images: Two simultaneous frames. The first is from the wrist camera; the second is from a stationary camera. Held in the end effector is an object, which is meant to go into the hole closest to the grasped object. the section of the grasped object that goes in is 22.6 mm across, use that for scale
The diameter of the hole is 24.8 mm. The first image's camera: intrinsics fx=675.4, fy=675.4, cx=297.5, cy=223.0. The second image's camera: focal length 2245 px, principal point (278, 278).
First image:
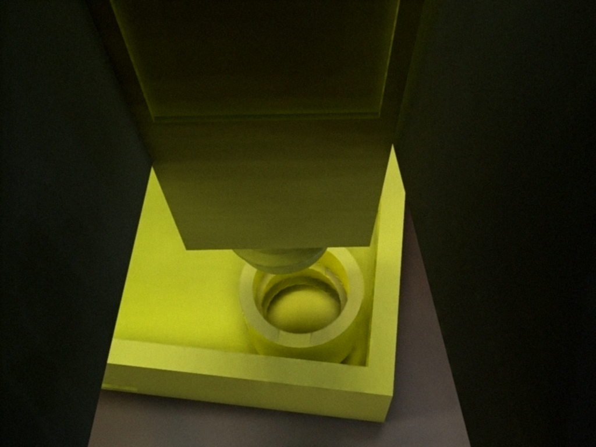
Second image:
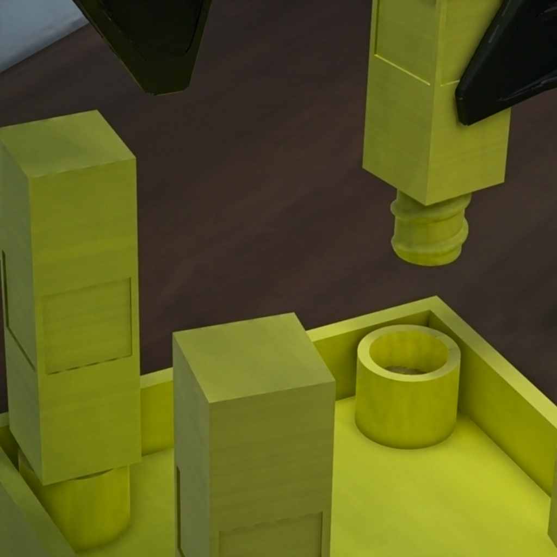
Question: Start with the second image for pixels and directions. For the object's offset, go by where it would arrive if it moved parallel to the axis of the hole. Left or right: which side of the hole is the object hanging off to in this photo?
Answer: right
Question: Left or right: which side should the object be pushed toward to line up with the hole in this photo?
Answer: left
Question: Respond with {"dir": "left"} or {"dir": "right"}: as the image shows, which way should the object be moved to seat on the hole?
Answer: {"dir": "left"}
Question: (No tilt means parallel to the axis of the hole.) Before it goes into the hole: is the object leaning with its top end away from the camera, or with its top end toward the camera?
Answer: away
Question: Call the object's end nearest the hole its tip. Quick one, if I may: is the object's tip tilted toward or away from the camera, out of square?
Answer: Toward
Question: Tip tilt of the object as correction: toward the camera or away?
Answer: As correction, the tip should be tilted 3° away from the camera.
